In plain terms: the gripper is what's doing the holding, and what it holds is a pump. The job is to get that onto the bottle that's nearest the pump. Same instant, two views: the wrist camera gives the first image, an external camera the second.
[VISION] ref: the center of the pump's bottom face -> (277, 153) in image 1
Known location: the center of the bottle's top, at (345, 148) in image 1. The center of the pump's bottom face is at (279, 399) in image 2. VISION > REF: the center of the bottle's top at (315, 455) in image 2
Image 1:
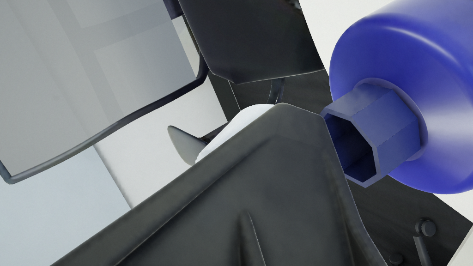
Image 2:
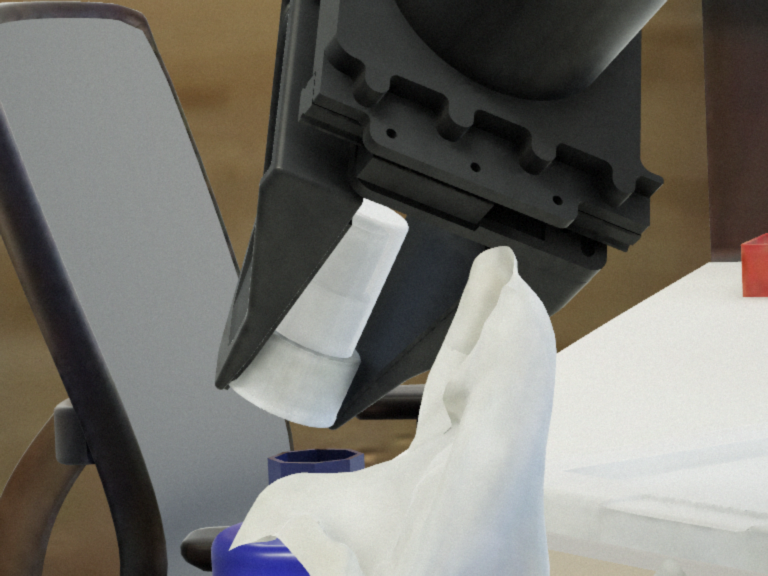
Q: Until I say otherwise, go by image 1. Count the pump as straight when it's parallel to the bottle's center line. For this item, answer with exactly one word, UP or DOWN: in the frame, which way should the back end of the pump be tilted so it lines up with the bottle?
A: UP
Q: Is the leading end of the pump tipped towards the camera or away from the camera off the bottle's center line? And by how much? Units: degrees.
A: away, 24 degrees
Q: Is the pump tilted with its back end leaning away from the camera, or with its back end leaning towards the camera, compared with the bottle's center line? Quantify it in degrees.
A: towards, 24 degrees
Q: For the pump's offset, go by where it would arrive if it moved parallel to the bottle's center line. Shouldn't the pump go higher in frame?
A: No
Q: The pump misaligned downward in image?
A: No
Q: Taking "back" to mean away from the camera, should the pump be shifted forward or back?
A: forward
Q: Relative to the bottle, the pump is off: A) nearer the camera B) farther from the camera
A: B
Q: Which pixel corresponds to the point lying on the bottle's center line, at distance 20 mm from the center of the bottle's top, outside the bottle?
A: (280, 193)
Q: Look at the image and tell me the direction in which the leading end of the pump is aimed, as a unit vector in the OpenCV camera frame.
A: [0.50, -0.52, 0.69]
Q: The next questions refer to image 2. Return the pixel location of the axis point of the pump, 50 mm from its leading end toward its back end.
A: (366, 207)
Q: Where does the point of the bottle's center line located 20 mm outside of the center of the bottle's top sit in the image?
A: (311, 369)
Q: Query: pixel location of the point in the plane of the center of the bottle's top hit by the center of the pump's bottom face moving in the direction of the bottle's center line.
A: (281, 453)
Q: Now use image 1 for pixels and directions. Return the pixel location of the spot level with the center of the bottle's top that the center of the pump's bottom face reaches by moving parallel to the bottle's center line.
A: (316, 128)
